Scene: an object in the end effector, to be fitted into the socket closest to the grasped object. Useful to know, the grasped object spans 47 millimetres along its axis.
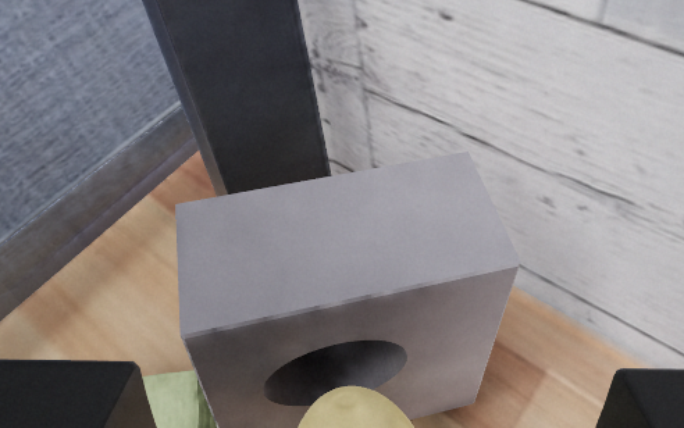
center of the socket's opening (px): [336, 375]
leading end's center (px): [340, 391]
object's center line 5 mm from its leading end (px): [344, 411]
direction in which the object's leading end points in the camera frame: [-0.24, -0.63, 0.74]
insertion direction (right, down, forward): [-0.23, -0.67, 0.70]
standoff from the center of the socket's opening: 2.5 mm
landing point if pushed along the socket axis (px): [337, 381]
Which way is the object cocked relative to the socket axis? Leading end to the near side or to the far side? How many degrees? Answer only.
far side, 3°
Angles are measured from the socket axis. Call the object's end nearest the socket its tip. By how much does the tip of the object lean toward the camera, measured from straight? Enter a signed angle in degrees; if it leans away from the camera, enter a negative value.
-3°
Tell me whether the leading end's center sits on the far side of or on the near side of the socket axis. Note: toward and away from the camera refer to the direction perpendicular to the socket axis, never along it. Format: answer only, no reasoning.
far side
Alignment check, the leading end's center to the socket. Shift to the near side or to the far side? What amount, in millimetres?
near side, 4.0 mm
